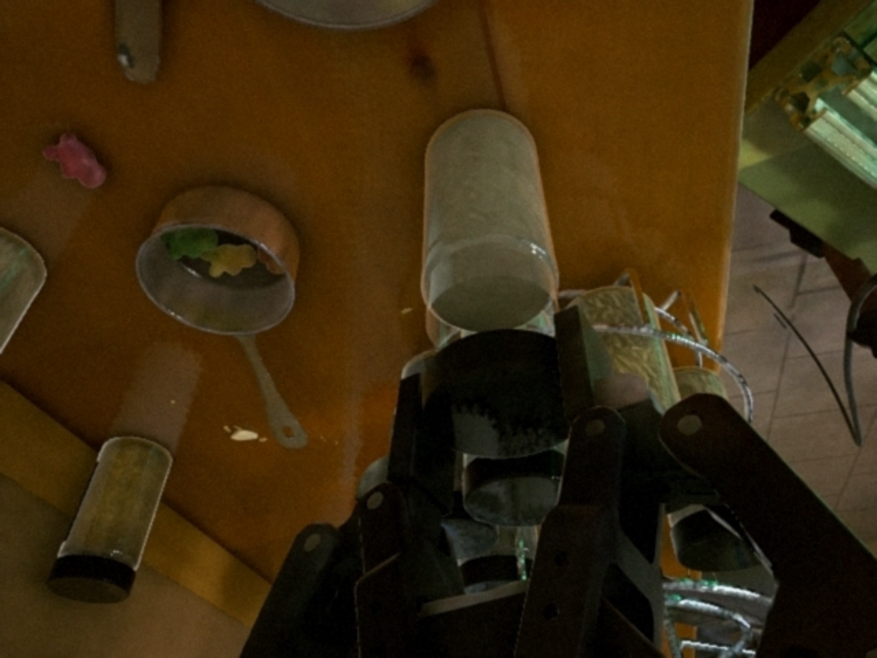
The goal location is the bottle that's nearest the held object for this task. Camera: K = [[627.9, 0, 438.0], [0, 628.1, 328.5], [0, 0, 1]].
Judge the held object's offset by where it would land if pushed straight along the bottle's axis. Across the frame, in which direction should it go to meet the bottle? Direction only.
left
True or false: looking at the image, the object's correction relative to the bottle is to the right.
False
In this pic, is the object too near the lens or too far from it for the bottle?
Too far
